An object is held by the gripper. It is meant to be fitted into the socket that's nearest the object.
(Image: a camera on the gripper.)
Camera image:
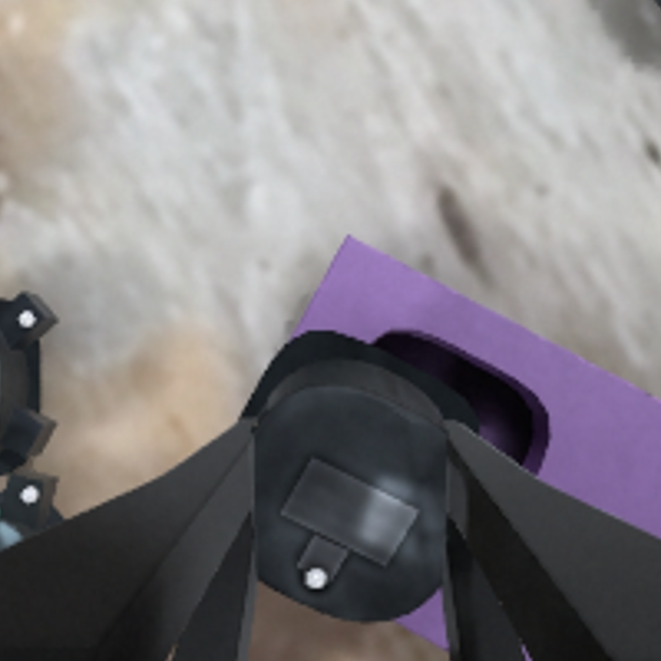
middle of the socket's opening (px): [425, 455]
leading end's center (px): [344, 456]
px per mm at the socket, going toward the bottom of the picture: 5.8
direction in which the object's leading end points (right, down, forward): [0.03, -0.21, 0.98]
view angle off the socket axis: 7 degrees
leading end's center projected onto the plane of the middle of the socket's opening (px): [345, 450]
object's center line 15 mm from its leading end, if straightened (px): [344, 465]
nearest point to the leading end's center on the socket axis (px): [432, 461]
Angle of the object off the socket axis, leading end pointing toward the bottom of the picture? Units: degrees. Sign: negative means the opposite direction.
-20
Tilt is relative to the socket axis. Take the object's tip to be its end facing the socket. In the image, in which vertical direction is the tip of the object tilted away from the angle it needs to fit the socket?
Up
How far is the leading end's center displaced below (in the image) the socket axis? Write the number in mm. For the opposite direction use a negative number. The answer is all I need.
-1
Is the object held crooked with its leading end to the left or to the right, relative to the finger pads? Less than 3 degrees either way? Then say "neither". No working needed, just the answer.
neither
